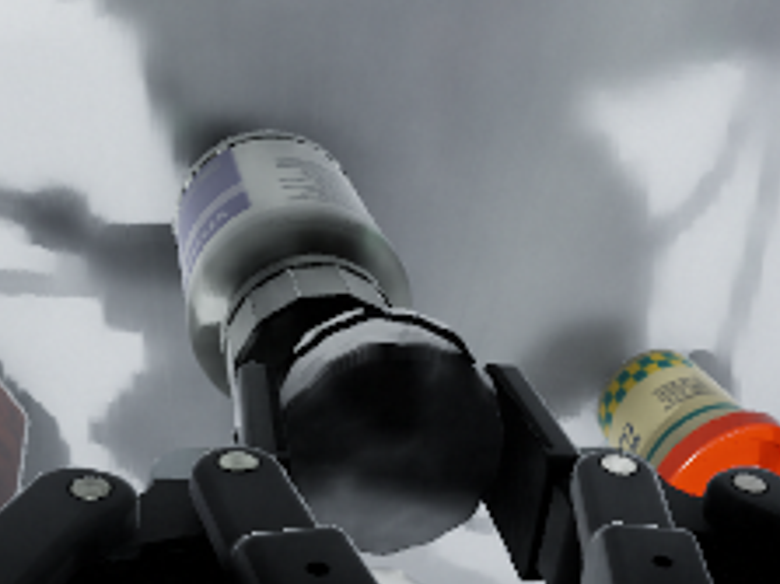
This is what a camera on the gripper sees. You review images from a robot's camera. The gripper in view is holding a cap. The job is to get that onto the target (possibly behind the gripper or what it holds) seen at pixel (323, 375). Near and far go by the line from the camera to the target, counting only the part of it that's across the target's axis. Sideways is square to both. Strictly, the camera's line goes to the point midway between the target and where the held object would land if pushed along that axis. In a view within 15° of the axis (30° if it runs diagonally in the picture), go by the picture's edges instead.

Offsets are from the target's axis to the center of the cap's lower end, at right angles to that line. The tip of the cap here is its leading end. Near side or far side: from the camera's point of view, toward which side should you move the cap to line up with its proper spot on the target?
Near side
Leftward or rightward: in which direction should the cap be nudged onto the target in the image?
Leftward
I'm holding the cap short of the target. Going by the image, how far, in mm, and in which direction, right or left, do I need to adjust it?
6 mm, left
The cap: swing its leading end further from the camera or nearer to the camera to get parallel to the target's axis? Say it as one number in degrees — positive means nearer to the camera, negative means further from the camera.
11
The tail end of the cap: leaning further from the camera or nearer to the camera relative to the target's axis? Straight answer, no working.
nearer
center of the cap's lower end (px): (376, 416)
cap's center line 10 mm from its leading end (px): (387, 440)
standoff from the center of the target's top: 13 mm
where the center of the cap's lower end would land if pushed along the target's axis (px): (360, 378)
